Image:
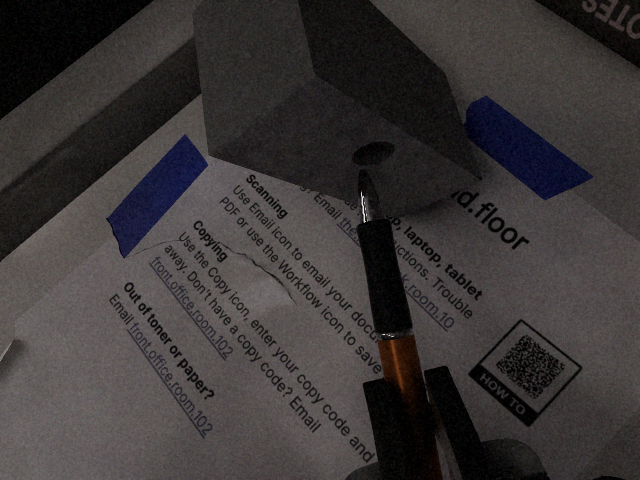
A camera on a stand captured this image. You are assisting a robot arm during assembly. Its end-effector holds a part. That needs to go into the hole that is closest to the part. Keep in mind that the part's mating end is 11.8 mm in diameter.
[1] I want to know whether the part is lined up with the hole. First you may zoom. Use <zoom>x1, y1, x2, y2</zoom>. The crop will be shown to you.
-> <zoom>270, 90, 490, 310</zoom>
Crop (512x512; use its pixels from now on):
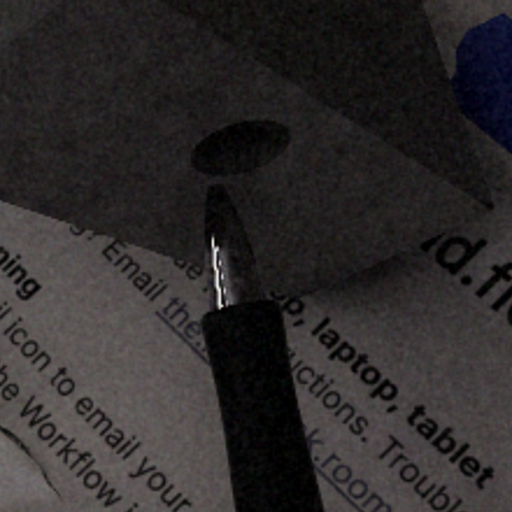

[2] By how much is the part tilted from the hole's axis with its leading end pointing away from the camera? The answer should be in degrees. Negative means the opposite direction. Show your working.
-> If it were straight, the part would be seen about 63° from end-on
It's seen about 76° from end-on
Its rear end leans 76 - 63 = 13° further from the camera, so its leading end points nearer to the camera
=> -13

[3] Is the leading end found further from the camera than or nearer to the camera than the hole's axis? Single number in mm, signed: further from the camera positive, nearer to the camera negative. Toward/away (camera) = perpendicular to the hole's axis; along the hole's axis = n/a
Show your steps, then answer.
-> Leading end at [215, 186], hole at [240, 149]
Gap along the axis ≈ 2.3 mm
Pushed straight in, it lands at [212, 173]
Its miss has a component of 15.4 px further from the camera
Scale that way ≈ 3.37 px/mm
Offset = 15.4 / 3.37 = 4.6 mm
=> 4.6
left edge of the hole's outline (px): [190, 163]
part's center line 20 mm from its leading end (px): [242, 322]
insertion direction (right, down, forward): [-0.18, -0.92, 0.33]
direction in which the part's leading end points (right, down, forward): [-0.18, -0.98, 0.11]
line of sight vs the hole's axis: 61 degrees
